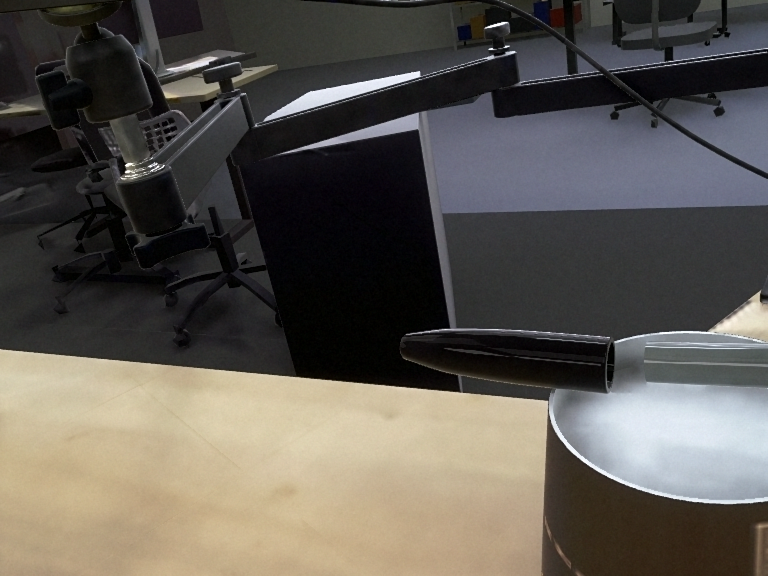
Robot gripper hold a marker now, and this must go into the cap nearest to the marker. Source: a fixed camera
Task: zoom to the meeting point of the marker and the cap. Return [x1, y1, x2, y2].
[540, 270, 740, 470]
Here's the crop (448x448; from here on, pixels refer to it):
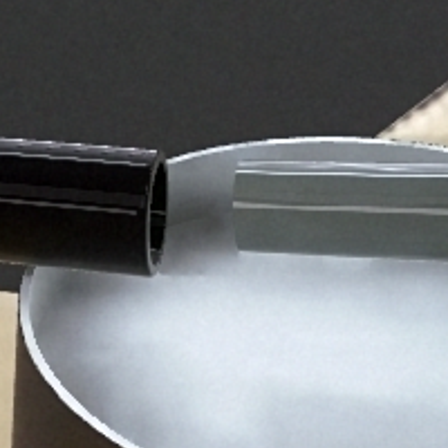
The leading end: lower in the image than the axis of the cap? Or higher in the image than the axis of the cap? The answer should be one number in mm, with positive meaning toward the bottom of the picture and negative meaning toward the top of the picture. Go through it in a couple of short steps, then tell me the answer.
Leading end at (240, 205), cap at (158, 213)
Gap along the axis ≈ 7.7 mm
Pushed straight in, it lands at (158, 198)
Its miss has a component of 14.9 px toward the top of the picture
Scale that way ≈ 10.12 px/mm
Offset = 14.9 / 10.12 = 1.5 mm
Answer: -1.5
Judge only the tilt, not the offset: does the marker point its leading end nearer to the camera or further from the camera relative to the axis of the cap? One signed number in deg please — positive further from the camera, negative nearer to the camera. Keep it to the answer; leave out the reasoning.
3
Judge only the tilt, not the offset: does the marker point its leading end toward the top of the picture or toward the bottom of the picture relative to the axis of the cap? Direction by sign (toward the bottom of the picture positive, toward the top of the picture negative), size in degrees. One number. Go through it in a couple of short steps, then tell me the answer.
Leading end at (240, 205)
10 mm back along its center line: (354, 209)
If it were straight, that would be at (354, 215)
The difference has a component of 6.1 px toward the top of the picture
At about 10.72 px/mm, that's 6.1 / 10.72 = 0.6 mm
Its back end leans asin(0.6 / 10) = 3° that way, so its leading end points toward the bottom of the picture
Answer: 3
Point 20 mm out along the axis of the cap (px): (380, 234)
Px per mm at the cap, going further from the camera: 1.6
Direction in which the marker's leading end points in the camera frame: [-0.87, 0.02, 0.50]
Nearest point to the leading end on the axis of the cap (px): (240, 221)
